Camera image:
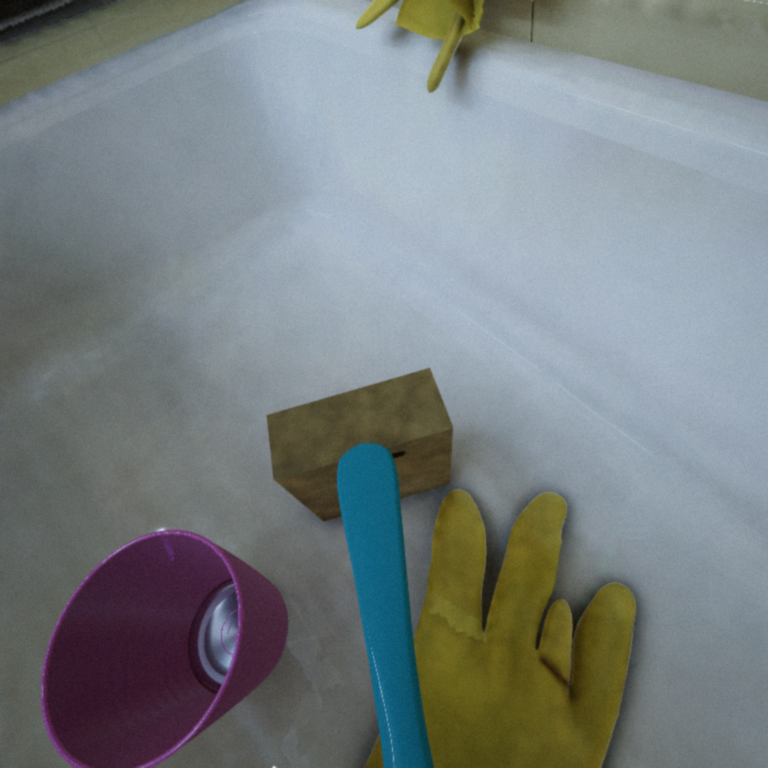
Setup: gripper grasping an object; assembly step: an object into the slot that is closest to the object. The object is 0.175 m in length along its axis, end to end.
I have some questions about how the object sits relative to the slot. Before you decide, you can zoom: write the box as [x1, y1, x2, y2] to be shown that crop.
[180, 320, 560, 700]
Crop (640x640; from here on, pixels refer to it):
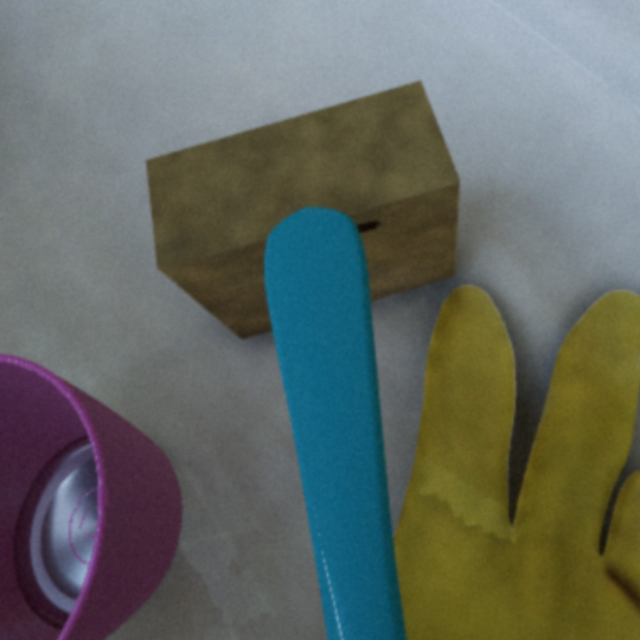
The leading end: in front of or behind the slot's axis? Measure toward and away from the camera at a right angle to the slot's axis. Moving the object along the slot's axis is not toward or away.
in front
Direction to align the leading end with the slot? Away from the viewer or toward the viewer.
away
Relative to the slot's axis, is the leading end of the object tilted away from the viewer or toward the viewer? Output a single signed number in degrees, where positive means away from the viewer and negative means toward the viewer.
13.6
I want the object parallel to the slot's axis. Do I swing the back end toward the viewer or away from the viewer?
away
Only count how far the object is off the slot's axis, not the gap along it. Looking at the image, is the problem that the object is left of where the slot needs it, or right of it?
It's left of it.
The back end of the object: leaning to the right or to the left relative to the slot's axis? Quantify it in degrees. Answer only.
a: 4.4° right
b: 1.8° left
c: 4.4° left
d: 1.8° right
c
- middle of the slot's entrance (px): [337, 234]
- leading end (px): [307, 212]
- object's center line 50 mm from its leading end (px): [336, 421]
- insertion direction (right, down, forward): [-0.25, -0.81, 0.53]
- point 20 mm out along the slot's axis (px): [356, 305]
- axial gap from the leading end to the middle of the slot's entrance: 0.2 cm
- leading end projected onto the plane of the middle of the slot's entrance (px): [306, 206]
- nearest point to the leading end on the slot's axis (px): [339, 240]
